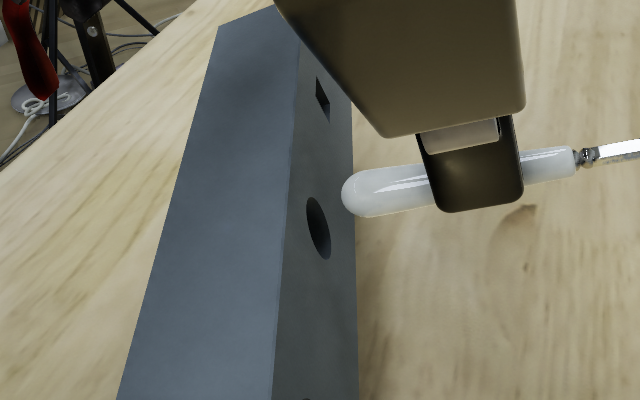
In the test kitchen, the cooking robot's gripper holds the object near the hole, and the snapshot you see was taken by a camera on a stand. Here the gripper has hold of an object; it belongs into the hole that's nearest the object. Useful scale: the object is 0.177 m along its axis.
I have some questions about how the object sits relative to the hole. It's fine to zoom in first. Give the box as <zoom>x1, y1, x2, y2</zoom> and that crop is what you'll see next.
<zoom>240, 120, 420, 300</zoom>
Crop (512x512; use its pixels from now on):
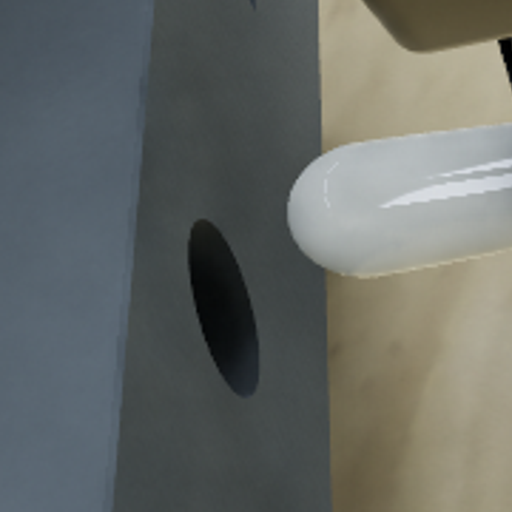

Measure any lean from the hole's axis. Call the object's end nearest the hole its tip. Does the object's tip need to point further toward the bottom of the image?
Yes

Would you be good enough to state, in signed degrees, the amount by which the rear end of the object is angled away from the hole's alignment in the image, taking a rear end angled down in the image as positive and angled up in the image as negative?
+6.9°

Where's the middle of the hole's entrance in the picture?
[225, 307]

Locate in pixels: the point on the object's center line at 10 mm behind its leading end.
[389, 204]

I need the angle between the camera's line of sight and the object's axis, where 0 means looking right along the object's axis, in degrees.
75.1 degrees

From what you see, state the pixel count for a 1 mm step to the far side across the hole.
2.9

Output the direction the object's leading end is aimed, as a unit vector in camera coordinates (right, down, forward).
[-0.94, 0.16, 0.29]

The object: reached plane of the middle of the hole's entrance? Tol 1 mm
No

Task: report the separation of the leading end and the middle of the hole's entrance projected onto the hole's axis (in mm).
8.9 mm

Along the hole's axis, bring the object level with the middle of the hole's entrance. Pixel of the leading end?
[206, 245]

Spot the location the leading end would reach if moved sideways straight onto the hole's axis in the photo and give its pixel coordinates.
[309, 283]
